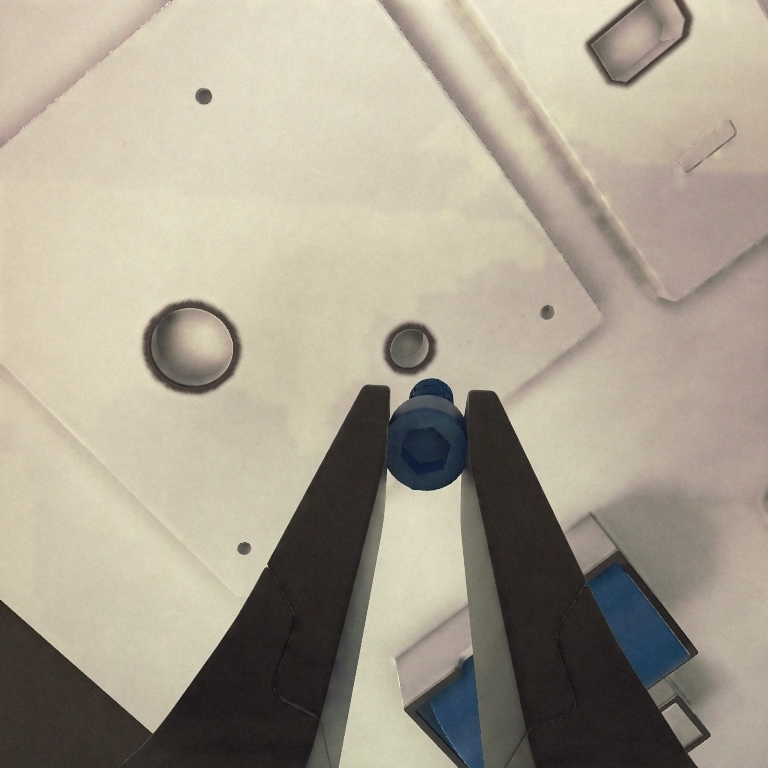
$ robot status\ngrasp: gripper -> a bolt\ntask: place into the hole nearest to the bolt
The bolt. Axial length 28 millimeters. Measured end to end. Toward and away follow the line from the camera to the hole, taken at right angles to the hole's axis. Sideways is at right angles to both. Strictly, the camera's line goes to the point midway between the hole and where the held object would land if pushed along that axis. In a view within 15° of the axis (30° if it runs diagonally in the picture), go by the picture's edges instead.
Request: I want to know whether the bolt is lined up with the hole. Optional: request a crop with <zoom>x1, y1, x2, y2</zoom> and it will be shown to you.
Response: <zoom>230, 260, 460, 490</zoom>
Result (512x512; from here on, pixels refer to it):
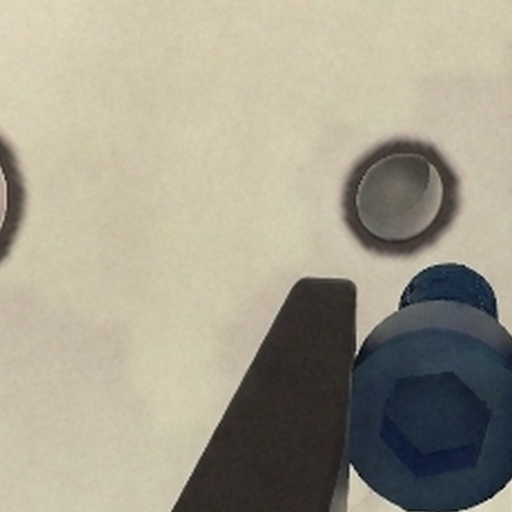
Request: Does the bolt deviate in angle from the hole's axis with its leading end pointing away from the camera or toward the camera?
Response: away
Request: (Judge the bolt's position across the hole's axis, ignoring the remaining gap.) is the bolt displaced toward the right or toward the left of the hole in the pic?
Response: toward the left
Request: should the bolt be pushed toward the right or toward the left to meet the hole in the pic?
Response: toward the right
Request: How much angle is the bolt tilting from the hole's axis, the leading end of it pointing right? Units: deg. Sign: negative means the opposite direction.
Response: 8
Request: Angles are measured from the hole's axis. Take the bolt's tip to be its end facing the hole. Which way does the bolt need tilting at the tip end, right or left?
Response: Left
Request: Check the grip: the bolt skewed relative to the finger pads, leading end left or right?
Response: right
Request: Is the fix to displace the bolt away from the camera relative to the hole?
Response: Yes
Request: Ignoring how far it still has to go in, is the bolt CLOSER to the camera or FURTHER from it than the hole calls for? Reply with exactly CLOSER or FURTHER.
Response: CLOSER
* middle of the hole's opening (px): [400, 198]
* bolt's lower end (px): [448, 309]
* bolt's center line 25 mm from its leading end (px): [438, 408]
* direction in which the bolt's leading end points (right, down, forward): [0.08, -0.24, 0.97]
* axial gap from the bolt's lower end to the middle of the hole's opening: 43.9 mm
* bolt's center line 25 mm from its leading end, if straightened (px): [509, 421]
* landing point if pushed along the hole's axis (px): [379, 182]
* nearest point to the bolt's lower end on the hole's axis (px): [475, 329]
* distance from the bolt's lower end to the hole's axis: 2.8 mm
